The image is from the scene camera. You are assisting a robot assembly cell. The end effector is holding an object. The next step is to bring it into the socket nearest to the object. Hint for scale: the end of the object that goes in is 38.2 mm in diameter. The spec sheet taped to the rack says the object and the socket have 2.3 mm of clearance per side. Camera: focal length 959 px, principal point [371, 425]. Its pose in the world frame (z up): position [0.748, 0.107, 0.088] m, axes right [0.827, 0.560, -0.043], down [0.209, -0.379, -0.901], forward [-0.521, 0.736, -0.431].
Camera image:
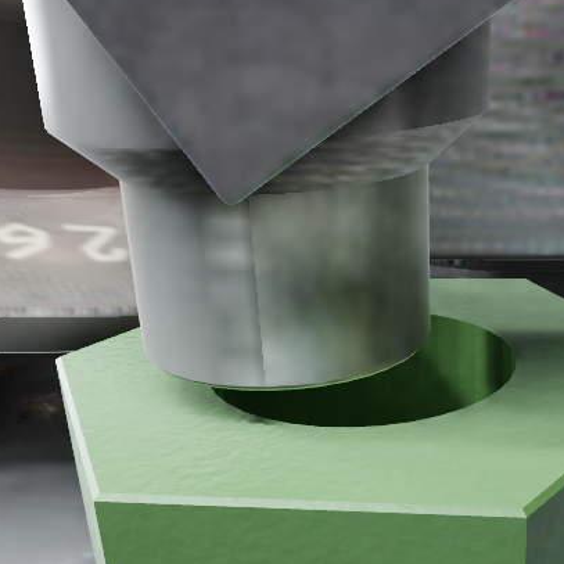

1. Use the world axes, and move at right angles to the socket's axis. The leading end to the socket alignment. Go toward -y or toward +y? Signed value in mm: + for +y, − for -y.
8.2

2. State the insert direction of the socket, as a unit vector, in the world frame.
[0.00, 0.00, -1.00]

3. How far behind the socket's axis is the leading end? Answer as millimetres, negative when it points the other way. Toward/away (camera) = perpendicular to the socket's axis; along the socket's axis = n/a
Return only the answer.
-2.7

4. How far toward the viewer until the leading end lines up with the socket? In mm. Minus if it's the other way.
-2.7

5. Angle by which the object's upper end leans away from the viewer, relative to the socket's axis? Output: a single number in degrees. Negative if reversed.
1

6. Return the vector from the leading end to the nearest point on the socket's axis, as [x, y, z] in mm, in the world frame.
[6.1, 8.2, 0.0]

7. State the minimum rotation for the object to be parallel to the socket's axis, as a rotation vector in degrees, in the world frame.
[1, 0, 0]
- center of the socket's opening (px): [361, 360]
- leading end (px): [288, 339]
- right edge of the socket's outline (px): [513, 350]
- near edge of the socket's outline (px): [372, 426]
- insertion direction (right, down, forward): [0.04, 0.90, 0.43]
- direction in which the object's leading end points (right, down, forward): [0.04, 0.91, 0.41]
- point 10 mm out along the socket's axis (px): [358, 292]

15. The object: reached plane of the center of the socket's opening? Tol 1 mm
no
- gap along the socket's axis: 4.9 mm
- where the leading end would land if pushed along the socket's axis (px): [291, 372]
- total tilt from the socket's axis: 1°
